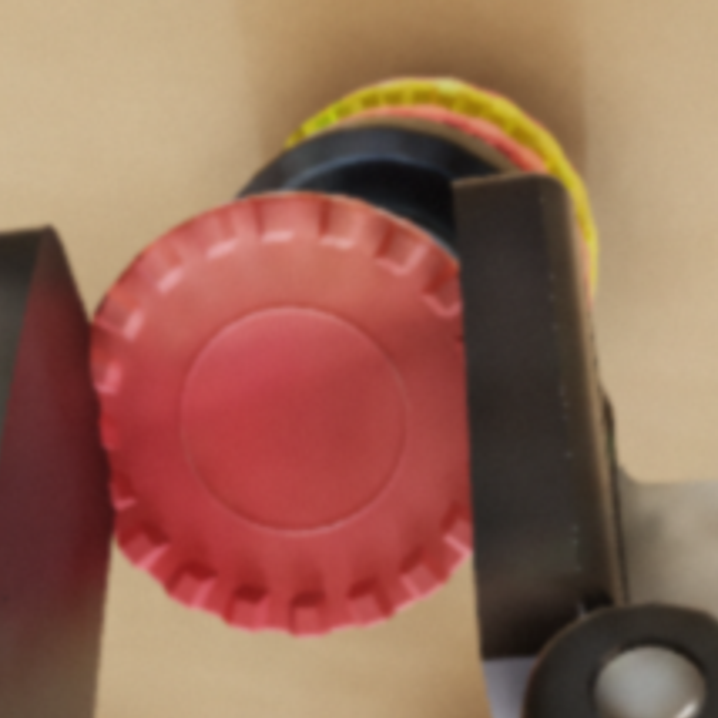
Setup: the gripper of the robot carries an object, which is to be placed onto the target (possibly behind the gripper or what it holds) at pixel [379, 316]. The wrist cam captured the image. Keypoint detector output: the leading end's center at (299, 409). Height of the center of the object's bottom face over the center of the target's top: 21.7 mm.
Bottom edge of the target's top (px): (377, 495)
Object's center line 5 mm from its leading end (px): (291, 423)
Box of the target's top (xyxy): [198, 124, 570, 495]
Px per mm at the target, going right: 11.7
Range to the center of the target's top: 15.1 cm
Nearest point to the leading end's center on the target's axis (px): (313, 390)
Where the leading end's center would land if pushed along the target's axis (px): (366, 332)
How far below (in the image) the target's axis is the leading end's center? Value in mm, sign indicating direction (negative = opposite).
+2
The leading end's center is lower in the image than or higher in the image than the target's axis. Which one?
Lower
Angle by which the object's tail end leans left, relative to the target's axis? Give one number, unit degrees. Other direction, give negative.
-8
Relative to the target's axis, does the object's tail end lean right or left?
Right
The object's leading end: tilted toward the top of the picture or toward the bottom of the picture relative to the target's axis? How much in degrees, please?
Down, 7°
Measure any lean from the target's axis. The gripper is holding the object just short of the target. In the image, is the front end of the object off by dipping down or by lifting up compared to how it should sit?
down
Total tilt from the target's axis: 11°
